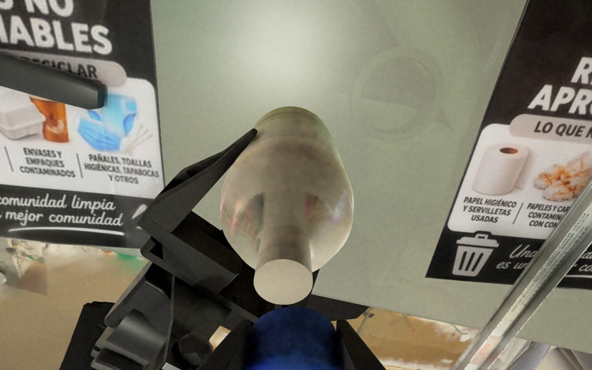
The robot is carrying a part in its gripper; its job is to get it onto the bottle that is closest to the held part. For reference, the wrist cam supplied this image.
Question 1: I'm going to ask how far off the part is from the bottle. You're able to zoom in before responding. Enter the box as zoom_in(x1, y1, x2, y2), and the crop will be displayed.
zoom_in(190, 180, 380, 370)
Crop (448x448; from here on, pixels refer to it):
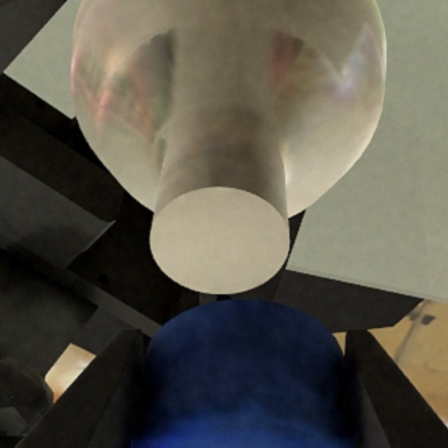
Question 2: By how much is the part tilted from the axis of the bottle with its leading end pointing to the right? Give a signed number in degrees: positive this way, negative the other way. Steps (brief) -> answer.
Leading end at [244, 369]
10 mm back along its center line: [243, 439]
If it were straight, that would be at [243, 438]
The difference has a component of 0.1 px to the right
At about 7.81 px/mm, that's 0.1 / 7.81 = 0.0 mm
Its tail end leans asin(0.0 / 10) = 0° that way
Answer: 0
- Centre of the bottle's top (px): [219, 243]
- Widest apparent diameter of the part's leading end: 200 px
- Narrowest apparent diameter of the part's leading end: 133 px
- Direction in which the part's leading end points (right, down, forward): [0.00, -0.45, 0.89]
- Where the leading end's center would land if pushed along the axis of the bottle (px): [245, 243]
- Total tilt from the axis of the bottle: 2°
